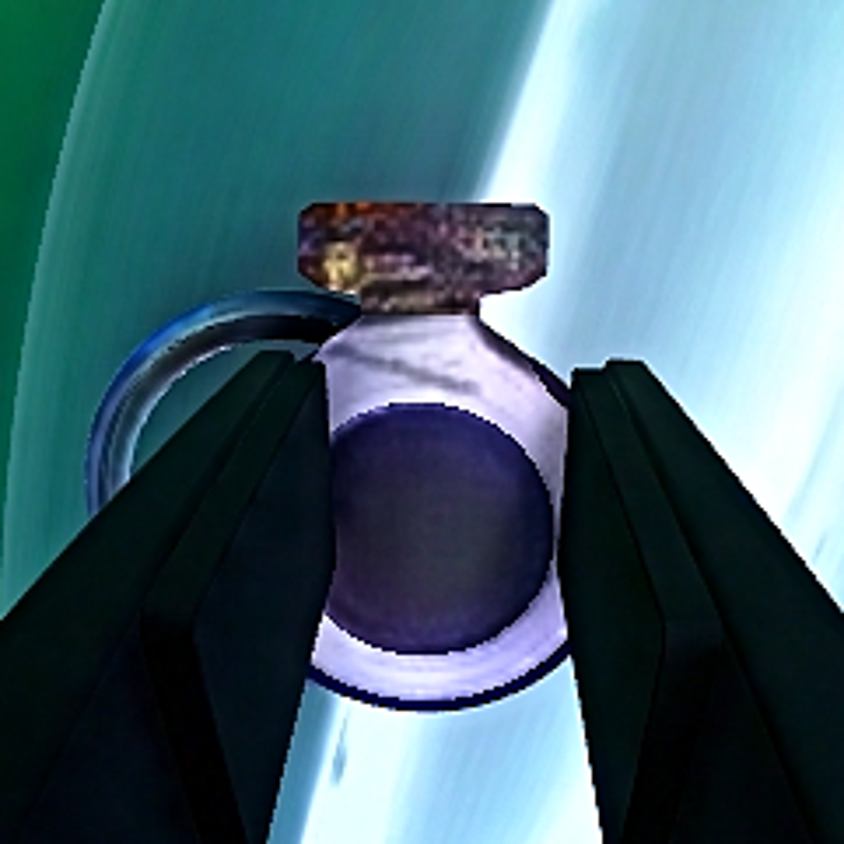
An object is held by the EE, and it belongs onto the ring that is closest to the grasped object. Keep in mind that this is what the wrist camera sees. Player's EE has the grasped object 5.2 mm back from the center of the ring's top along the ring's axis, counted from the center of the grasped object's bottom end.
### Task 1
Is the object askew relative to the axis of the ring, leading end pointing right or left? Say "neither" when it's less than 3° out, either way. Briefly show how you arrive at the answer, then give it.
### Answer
Leading end at [420, 465]
10 mm back along its center line: [414, 493]
If it were straight, that would be at [422, 497]
The difference has a component of 8.9 px left
At about 10.71 px/mm, that's 8.9 / 10.71 = 0.8 mm
Its back end leans asin(0.8 / 10) = 5° that way, so its leading end points right
=> Right
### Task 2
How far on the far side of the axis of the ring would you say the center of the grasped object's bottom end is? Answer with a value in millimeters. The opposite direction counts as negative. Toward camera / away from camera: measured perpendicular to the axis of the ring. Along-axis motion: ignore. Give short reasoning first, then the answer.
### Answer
Leading end at [420, 465], ring at [279, 510]
Gap along the axis ≈ 5.2 mm
Pushed straight on, it lands at [419, 452]
Its miss has a component of 88.1 px toward the camera
Scale that way ≈ 8.44 px/mm
Offset = 88.1 / 8.44 = 10.4 mm
=> -10.4
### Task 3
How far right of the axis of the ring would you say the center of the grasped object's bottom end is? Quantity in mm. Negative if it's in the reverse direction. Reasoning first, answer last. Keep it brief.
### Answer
Leading end at [420, 465], ring at [279, 510]
Gap along the axis ≈ 5.2 mm
Pushed straight on, it lands at [419, 452]
Its miss has a component of 124.9 px right
Scale that way ≈ 8.86 px/mm
Offset = 124.9 / 8.86 = 14.1 mm
=> 14.1
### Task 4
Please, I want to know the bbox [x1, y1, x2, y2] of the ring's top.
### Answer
[81, 293, 494, 692]
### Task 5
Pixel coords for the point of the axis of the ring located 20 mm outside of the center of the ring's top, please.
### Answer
[247, 585]
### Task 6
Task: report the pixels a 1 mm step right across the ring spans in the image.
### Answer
8.6
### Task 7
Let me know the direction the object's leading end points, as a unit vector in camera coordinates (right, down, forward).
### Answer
[-0.05, -0.24, 0.97]
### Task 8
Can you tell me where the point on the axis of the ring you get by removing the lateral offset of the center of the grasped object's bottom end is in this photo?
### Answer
[272, 526]
